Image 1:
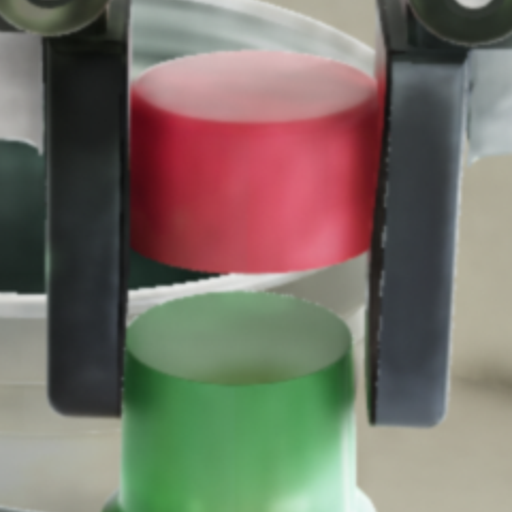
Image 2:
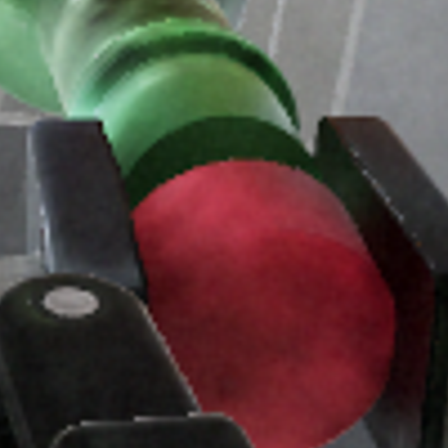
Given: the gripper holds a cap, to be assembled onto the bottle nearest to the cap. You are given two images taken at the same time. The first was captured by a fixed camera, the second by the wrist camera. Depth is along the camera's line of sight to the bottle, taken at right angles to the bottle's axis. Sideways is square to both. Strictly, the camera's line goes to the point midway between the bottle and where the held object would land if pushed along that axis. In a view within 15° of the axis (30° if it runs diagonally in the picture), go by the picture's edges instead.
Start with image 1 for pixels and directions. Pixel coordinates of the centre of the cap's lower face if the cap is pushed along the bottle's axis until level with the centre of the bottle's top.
[250, 331]
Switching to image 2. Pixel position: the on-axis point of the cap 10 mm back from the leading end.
[256, 332]
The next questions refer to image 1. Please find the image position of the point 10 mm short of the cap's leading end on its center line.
[251, 127]
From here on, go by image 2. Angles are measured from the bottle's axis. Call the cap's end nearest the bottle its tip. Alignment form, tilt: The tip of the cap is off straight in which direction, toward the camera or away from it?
The tip is off straight by 3.8° toward the camera.
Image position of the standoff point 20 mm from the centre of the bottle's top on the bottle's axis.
[272, 312]
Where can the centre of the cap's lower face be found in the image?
[231, 272]
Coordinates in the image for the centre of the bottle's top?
[221, 214]
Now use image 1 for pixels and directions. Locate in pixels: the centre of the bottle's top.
[237, 336]
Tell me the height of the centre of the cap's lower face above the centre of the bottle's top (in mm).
10.0 mm
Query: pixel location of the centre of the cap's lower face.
[250, 231]
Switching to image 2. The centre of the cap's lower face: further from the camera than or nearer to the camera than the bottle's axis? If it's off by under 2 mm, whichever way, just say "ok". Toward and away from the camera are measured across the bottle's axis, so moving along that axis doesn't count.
ok
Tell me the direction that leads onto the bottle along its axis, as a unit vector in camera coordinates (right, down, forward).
[-0.07, -0.28, 0.96]
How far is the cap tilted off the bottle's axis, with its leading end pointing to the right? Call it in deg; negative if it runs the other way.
2.4
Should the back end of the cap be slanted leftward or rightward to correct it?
It should be slanted rightward.
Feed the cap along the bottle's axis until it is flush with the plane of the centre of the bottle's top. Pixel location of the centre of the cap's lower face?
[209, 225]
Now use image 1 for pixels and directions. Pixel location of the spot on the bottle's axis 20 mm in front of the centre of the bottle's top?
[237, 135]
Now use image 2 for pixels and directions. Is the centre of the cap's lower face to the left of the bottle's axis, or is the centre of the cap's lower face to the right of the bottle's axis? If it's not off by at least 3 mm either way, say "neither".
neither
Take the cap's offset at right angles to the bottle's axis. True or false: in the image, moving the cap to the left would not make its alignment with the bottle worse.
False
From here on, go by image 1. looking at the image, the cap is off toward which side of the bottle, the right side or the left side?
the right side
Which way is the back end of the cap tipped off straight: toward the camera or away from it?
The back end is tipped away from the camera.
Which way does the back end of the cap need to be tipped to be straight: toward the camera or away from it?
The back end needs to be tipped toward the camera.
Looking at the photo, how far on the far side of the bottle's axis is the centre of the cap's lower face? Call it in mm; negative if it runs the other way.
1.2
